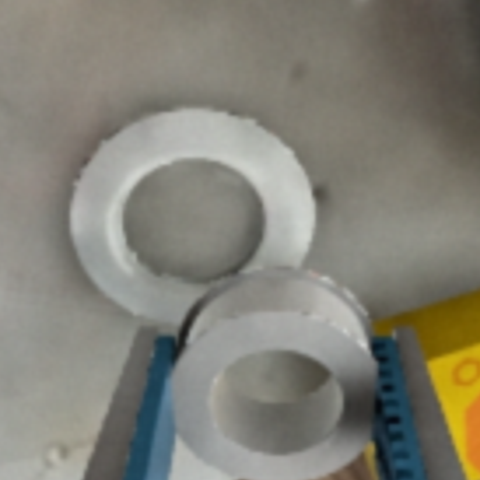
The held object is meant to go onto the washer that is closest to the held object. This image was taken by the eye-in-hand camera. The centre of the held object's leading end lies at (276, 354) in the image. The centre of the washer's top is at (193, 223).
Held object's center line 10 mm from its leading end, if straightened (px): (286, 386)

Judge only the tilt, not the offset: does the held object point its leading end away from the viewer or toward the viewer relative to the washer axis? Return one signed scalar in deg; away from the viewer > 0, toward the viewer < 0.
3

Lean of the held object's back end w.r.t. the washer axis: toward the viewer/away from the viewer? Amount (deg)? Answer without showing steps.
3° toward
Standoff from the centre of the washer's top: 33.1 mm

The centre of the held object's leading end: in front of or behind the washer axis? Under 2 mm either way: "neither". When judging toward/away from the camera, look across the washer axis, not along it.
Behind

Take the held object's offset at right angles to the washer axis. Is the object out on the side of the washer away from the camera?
Yes

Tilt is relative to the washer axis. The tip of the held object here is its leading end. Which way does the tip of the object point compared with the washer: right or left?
Right

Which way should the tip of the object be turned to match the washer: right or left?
Left
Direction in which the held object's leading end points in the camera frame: [-0.03, -0.38, 0.92]
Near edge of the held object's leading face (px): (259, 266)
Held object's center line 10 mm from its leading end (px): (276, 386)
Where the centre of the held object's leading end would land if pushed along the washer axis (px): (252, 269)
